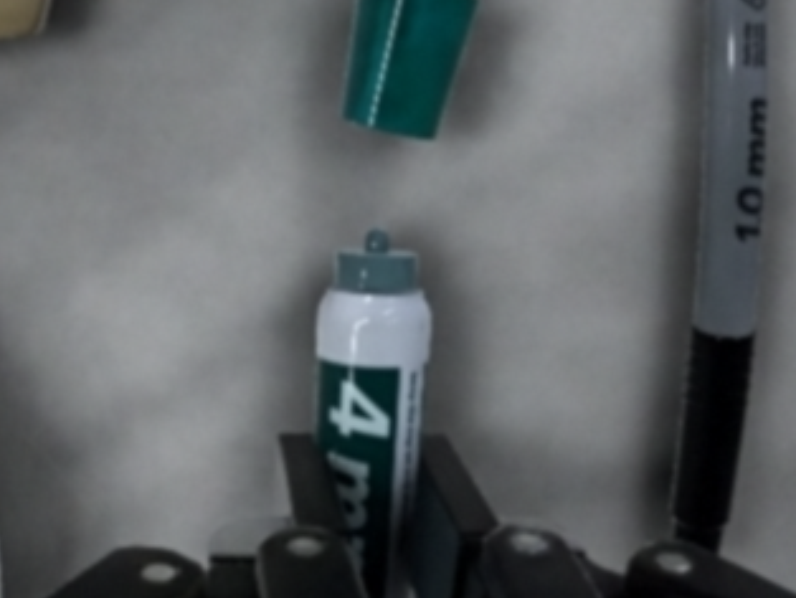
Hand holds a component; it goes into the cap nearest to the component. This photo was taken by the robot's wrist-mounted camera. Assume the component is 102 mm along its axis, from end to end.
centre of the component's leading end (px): [377, 228]
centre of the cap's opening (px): [388, 128]
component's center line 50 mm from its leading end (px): [362, 537]
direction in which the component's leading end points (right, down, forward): [0.01, -0.96, -0.28]
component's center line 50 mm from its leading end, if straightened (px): [305, 513]
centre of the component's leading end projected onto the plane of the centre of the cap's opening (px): [400, 130]
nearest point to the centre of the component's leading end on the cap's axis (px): [365, 225]

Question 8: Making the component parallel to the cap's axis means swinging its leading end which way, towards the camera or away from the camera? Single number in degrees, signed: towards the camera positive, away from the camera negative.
7

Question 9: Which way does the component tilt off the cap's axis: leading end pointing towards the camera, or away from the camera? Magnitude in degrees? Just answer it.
away, 7 degrees

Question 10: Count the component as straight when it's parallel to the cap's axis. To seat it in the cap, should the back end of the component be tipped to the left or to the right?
left

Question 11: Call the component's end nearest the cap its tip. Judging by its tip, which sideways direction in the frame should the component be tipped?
Right

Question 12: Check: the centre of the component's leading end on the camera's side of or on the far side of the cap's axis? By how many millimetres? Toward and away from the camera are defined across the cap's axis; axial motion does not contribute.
Hard to tell from this view: somewhere between 12 mm to the camera's side and 7 mm to the far side. I'd look again from closer, or from another side.
